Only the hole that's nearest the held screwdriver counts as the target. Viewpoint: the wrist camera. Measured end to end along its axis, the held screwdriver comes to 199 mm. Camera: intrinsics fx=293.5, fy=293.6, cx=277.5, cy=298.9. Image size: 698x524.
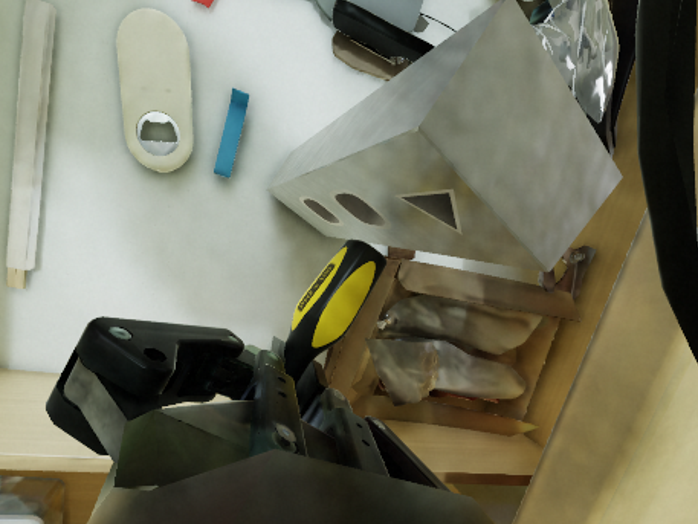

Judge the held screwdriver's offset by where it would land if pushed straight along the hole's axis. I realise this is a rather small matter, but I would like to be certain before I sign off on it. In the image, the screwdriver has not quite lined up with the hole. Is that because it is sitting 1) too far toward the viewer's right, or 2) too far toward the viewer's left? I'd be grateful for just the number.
1
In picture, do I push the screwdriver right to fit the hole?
No
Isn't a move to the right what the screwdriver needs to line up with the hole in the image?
No
